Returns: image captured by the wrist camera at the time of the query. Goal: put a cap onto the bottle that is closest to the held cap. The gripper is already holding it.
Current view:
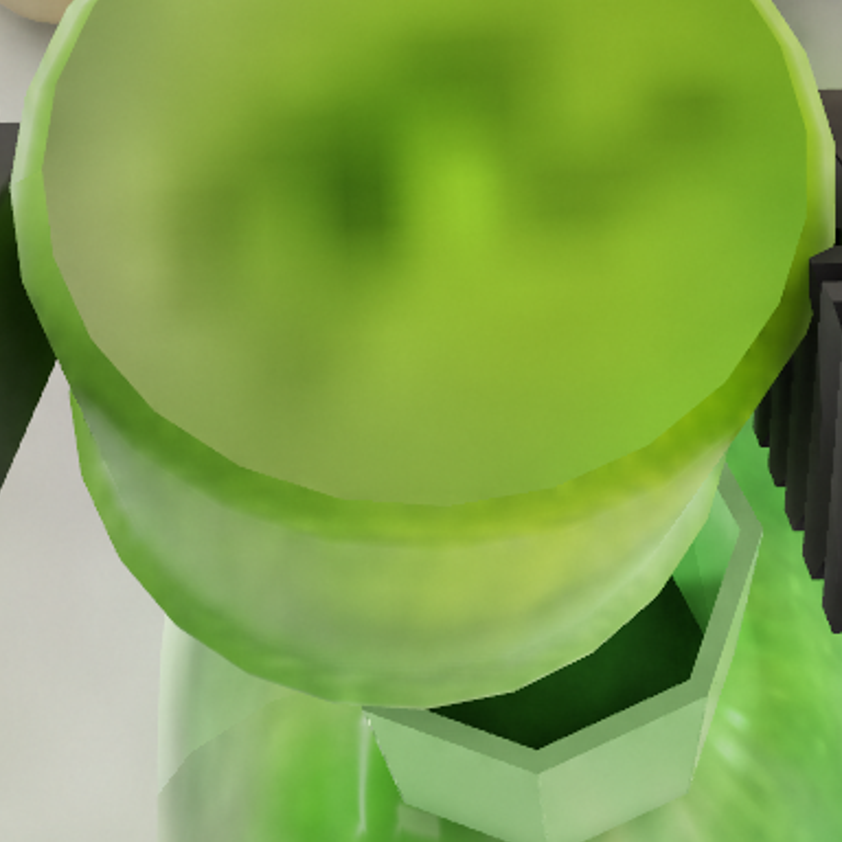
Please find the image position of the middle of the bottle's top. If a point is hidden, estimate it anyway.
(527, 538)
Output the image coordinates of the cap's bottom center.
(401, 389)
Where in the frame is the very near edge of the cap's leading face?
(446, 712)
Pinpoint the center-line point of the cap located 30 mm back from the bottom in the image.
(384, 143)
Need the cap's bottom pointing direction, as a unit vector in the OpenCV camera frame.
[0.00, 0.36, 0.93]
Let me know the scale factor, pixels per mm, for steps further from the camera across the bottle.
14.4
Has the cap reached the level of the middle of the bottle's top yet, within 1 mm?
No
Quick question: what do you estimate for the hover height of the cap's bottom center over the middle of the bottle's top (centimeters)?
1.98 cm
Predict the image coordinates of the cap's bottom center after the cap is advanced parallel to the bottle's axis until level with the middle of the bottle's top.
(427, 509)
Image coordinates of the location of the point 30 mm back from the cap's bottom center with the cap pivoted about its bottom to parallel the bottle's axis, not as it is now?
(339, 106)
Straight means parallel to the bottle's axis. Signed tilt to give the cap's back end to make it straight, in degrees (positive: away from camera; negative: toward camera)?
+4°
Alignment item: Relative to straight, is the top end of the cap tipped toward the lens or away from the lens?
The top end is tipped 4° toward the lens.
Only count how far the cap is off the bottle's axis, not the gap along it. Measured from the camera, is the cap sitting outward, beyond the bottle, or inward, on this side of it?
Outward
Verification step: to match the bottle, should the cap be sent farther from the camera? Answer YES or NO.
NO
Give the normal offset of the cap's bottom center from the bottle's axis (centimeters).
0.70 cm
